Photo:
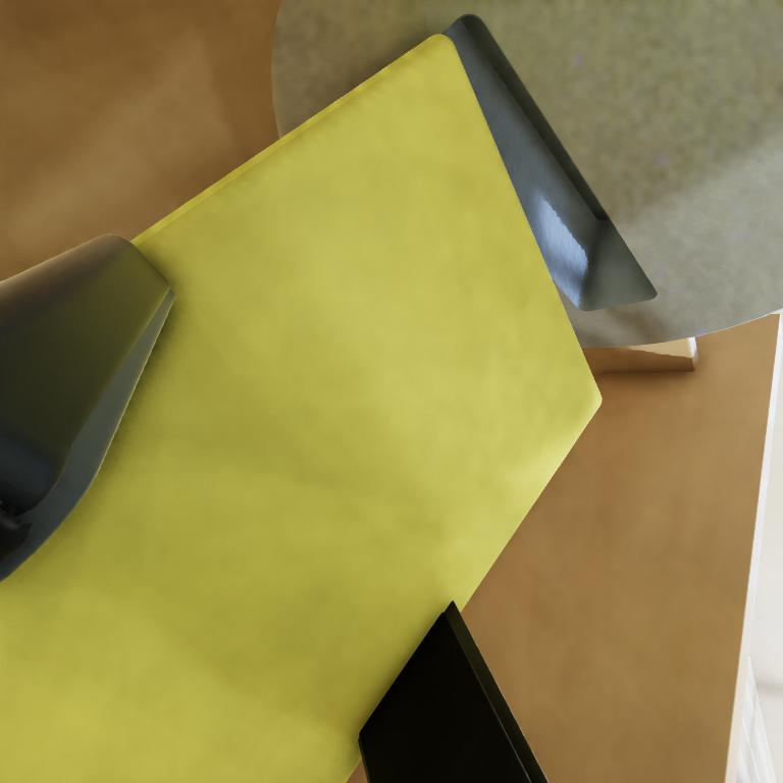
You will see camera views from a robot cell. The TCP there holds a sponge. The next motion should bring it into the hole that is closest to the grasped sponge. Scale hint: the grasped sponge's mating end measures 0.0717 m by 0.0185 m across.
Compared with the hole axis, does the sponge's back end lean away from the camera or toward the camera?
Toward

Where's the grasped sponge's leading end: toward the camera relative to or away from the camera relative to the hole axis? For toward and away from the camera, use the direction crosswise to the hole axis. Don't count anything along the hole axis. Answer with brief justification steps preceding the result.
Leading end at (506,258), hole at (543,206)
Gap along the axis ≈ 15.1 mm
Pushed straight in, it lands at (523,196)
Its miss has a component of 7.4 px toward the camera
Scale that way ≈ 3.92 px/mm
Offset = 7.4 / 3.92 = 1.9 mm
Final answer: Toward

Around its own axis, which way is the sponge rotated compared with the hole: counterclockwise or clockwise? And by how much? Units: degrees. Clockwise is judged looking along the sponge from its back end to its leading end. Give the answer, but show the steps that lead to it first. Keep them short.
Across its leading end, its midline runs from (411,55) to (570,394)
Matched to the hole, that would run from (407,58) to (574,395)
So it's rolled about 2° clockwise
Final answer: Clockwise, 2°

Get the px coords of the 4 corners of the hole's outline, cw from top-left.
(383,85), (472,6), (663,297), (581,312)

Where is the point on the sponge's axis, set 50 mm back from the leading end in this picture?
(321,460)

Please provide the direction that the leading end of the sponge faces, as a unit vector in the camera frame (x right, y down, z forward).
[0.63, -0.69, 0.35]

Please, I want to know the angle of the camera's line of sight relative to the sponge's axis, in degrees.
49°

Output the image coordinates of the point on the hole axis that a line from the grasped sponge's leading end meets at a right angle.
(528,269)
